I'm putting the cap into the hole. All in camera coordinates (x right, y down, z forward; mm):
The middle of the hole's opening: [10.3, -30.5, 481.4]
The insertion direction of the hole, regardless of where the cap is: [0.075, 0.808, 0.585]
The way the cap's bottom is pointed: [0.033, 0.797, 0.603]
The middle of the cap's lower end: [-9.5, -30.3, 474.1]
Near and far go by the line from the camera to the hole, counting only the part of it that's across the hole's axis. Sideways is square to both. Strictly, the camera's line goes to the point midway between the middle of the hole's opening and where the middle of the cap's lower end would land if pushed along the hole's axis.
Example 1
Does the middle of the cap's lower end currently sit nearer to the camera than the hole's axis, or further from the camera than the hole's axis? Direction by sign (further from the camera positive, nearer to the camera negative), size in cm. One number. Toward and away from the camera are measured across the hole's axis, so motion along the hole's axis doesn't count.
-0.51

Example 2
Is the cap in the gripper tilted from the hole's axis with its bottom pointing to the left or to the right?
left

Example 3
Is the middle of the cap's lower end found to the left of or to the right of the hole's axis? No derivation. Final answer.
left

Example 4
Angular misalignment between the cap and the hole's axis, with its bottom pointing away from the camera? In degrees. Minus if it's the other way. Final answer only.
1.3
